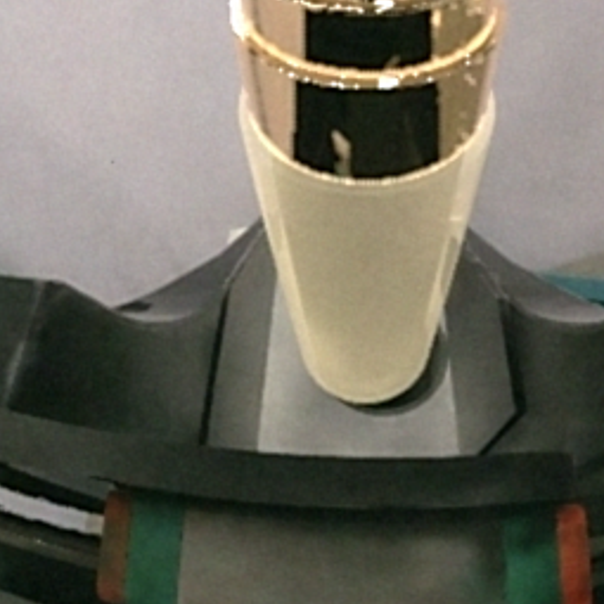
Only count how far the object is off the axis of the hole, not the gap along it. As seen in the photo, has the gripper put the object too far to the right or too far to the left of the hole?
It has put it too far to the left.

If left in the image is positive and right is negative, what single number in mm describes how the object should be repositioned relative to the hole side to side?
-6.3 mm

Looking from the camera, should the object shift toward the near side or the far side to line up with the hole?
Far side

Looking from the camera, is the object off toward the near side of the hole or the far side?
Near side
